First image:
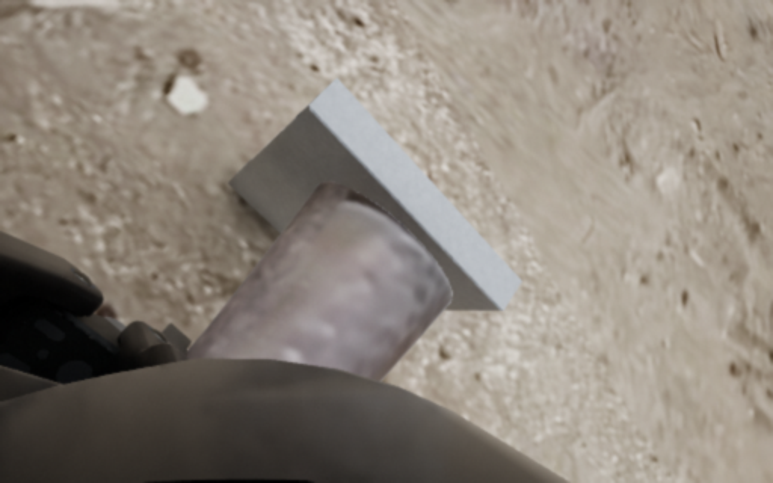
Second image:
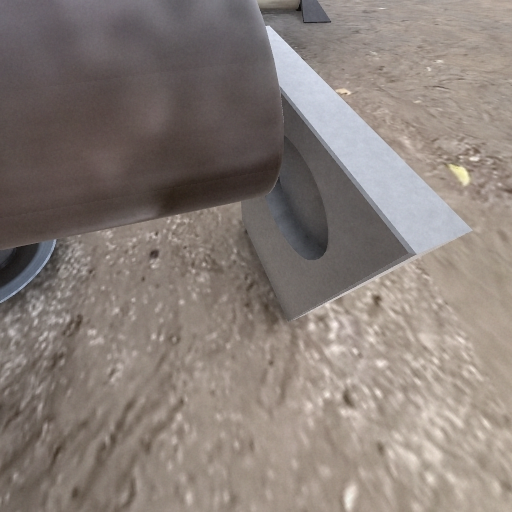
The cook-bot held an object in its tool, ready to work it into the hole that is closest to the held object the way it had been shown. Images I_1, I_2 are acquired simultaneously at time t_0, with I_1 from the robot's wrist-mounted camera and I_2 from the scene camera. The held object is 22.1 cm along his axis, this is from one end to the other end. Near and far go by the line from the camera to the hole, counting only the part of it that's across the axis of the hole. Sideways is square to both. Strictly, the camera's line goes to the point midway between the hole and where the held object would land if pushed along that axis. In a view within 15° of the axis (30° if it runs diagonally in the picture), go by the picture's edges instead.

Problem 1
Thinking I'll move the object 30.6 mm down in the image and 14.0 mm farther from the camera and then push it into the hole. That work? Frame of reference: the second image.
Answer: Yes. It's already straight, so go ahead.
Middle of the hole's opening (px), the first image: [386, 241]
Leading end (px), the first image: [384, 243]
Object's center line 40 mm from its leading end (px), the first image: [305, 341]
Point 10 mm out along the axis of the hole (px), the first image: [371, 260]
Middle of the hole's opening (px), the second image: [284, 196]
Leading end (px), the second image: [235, 96]
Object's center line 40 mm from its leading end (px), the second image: [61, 130]
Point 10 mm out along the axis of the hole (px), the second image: [261, 203]
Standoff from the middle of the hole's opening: 15.4 mm
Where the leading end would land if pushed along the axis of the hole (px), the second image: [289, 87]
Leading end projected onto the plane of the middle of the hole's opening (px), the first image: [411, 210]
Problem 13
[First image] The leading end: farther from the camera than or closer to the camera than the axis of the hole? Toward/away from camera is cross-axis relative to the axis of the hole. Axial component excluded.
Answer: Closer
